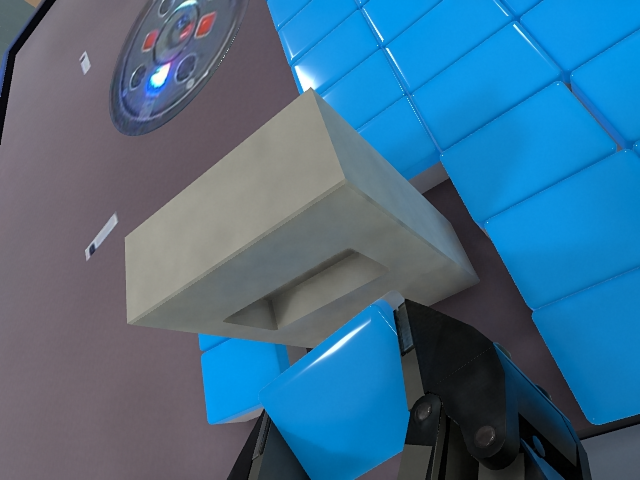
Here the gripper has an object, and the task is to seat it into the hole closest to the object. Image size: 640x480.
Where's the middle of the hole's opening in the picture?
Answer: (306, 295)
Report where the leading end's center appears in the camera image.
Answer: (326, 339)
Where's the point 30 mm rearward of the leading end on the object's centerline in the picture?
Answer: (384, 419)
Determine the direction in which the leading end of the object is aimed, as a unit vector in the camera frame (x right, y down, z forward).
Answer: [-0.60, -0.78, 0.21]
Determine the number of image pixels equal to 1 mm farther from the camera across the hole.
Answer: 1.1
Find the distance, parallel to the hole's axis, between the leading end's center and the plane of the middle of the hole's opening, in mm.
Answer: 15.2 mm
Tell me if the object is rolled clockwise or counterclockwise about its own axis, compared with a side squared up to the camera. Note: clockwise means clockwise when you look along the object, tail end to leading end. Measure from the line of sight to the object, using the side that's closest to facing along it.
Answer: Counterclockwise
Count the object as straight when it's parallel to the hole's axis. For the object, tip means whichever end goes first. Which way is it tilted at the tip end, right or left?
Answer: left
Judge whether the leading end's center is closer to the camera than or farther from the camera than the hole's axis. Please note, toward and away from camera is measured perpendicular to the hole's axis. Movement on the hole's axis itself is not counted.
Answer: Farther
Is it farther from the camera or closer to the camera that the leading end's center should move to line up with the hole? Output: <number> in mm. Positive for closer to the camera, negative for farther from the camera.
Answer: 3.6
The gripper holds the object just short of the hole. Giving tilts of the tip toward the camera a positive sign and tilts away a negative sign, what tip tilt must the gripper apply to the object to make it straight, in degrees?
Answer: -15°
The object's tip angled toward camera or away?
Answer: toward
